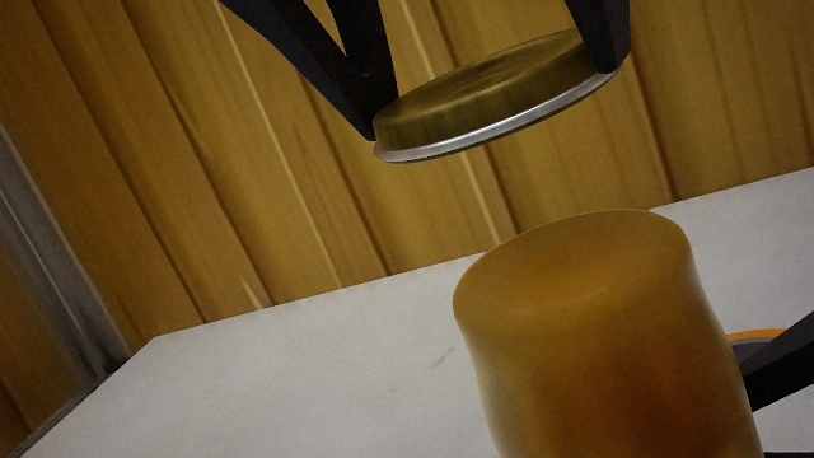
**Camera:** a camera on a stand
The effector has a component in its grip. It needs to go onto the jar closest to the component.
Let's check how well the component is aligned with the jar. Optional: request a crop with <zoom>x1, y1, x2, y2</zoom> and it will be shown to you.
<zoom>300, 0, 730, 430</zoom>
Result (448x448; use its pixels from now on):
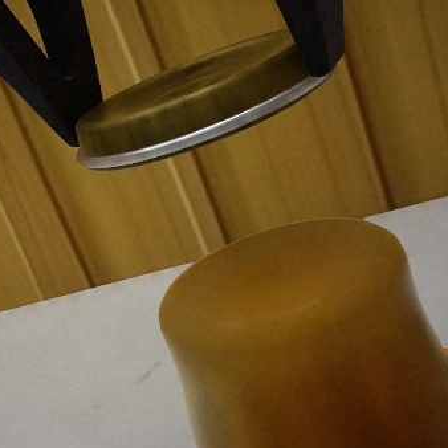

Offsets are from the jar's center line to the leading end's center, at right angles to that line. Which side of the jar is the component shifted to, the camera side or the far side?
The far side, 17.6 mm.

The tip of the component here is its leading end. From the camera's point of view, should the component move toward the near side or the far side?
Toward the near side.

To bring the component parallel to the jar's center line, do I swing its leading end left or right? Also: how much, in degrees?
left, 1°
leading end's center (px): (204, 115)
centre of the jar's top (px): (269, 264)
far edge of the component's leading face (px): (198, 95)
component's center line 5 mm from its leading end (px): (196, 94)
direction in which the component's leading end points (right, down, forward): [0.38, 0.88, 0.28]
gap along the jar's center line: 30.8 mm
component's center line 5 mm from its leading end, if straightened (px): (197, 94)
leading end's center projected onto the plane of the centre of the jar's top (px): (248, 241)
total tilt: 2°
